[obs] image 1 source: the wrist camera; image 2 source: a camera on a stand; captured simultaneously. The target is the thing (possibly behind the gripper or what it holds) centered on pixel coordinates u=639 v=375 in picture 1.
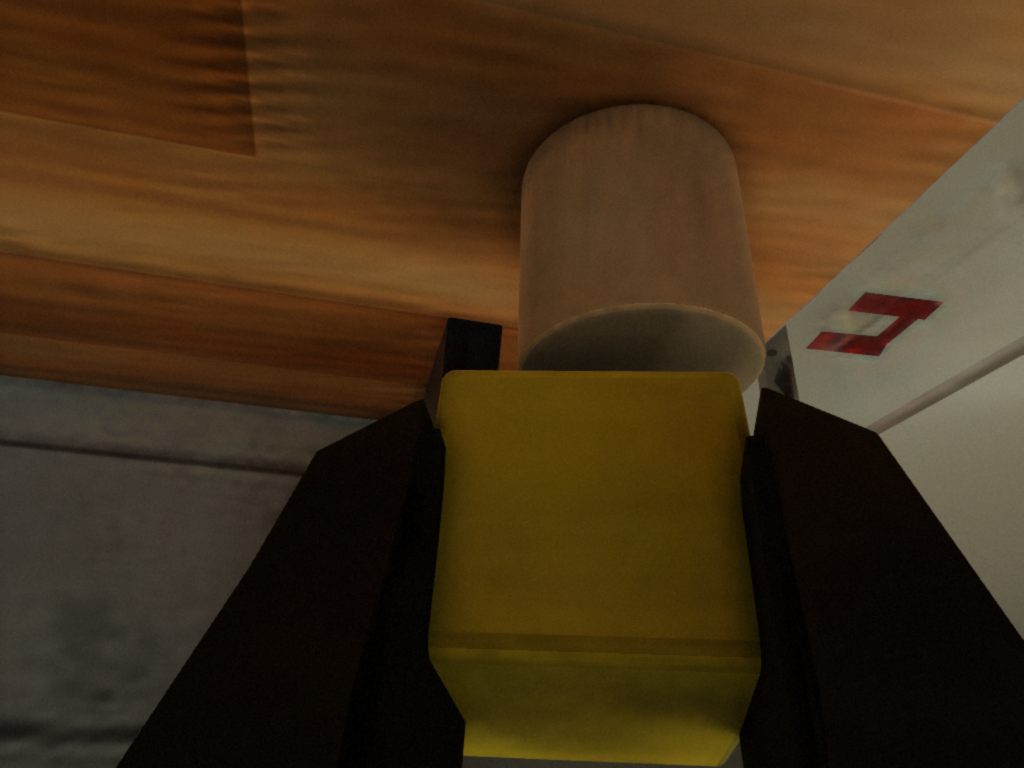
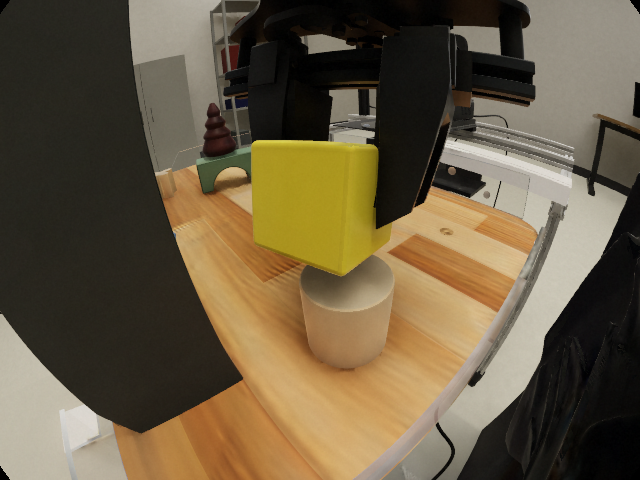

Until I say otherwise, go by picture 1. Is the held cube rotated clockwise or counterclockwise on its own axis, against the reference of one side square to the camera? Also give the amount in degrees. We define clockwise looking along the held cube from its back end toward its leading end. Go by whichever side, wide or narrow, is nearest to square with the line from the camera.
clockwise, 2°
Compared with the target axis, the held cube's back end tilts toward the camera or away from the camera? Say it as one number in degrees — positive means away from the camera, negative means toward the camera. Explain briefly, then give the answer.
If it were straight, the held cube would be seen about 67° from end-on
It's seen about 55° from end-on
Its back end leans 67 - 55 = 12° toward the camera, so its leading end points away from the camera
Final answer: -12
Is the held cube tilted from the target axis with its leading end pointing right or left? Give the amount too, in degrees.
0°
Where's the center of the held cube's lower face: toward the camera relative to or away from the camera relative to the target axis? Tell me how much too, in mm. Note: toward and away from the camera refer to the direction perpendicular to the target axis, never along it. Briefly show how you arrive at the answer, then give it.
Picture 1: leading end at (584, 452), target at (639, 375)
Picture 2: leading end at (325, 244), target at (346, 275)
Let g be the gap along the axis, d the offset away from picture 1's camera, and s the offset to the right in picture 1
s ≈ -6.6 mm
In picture 1 it looks 8.2 mm out along the axis: 0.88 g + 0.48 d + 0.02 s = 8.2
In picture 2 it looks 9.0 mm out along the axis: 0.77 g - 0.57 d - 0.28 s = 9.0
Solving: g = 9.4 mm, d = 0.1 mm
Final answer: away, 0.1 mm
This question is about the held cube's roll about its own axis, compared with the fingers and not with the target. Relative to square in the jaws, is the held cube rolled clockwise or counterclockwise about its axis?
clockwise
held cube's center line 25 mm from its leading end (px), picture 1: (588, 677)
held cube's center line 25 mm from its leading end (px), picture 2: (329, 155)
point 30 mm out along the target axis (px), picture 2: (344, 178)
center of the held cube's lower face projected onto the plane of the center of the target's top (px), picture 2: (326, 270)
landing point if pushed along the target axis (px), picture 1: (582, 379)
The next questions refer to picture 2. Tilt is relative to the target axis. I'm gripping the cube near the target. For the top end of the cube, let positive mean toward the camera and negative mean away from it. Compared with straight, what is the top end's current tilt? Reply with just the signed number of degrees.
-11
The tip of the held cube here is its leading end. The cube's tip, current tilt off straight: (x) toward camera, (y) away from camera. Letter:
x
